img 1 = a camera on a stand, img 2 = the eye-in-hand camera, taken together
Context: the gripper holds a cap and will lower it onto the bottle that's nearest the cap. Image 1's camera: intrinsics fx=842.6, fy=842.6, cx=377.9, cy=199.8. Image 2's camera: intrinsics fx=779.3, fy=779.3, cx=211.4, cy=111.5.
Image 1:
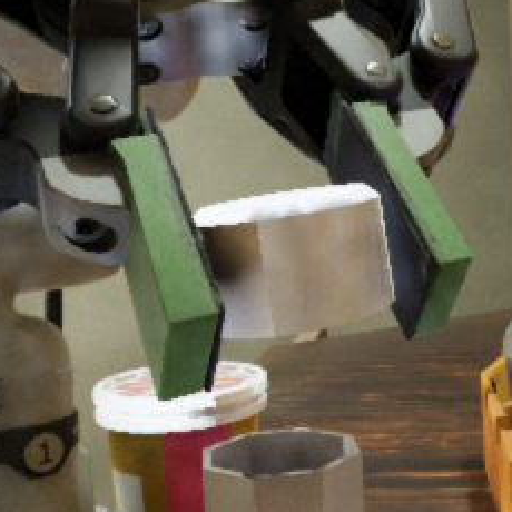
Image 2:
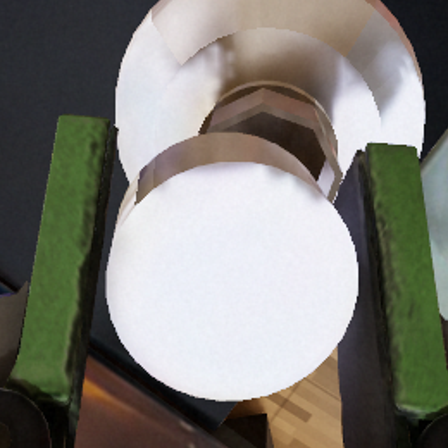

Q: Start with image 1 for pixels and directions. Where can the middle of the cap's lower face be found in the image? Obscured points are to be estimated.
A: [301, 312]

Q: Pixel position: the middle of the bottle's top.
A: [281, 450]

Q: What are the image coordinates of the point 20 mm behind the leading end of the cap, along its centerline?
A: [283, 199]

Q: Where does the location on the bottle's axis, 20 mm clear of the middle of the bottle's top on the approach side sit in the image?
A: [275, 331]

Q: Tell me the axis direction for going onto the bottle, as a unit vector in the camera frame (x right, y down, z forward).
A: [0.05, 1.00, 0.01]

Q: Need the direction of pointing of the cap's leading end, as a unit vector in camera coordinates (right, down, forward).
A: [0.15, 0.99, 0.08]

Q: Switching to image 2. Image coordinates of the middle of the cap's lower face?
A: [223, 236]

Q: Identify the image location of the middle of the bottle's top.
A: [265, 179]

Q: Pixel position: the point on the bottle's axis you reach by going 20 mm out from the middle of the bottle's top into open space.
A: [264, 214]

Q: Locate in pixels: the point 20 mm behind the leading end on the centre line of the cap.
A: [234, 289]

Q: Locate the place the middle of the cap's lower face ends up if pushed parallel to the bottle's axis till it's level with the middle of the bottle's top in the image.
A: [230, 194]

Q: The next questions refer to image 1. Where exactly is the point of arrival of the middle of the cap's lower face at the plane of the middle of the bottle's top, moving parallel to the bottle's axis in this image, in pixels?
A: [307, 439]

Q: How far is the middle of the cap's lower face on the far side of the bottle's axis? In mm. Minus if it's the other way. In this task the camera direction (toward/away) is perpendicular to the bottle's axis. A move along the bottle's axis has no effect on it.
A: 5.3

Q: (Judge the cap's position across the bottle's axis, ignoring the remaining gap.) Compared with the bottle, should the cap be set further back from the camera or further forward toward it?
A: Further forward

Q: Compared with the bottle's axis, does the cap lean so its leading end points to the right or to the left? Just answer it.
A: Right

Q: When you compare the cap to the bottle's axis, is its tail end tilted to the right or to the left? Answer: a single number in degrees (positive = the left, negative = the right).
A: 6.2

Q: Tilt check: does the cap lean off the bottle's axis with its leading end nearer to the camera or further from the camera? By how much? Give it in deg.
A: Further, 3.4°

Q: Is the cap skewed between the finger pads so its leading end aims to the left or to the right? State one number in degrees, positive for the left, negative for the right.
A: 0.0

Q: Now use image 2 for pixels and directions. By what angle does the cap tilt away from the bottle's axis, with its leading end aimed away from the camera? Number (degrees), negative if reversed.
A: 1.1
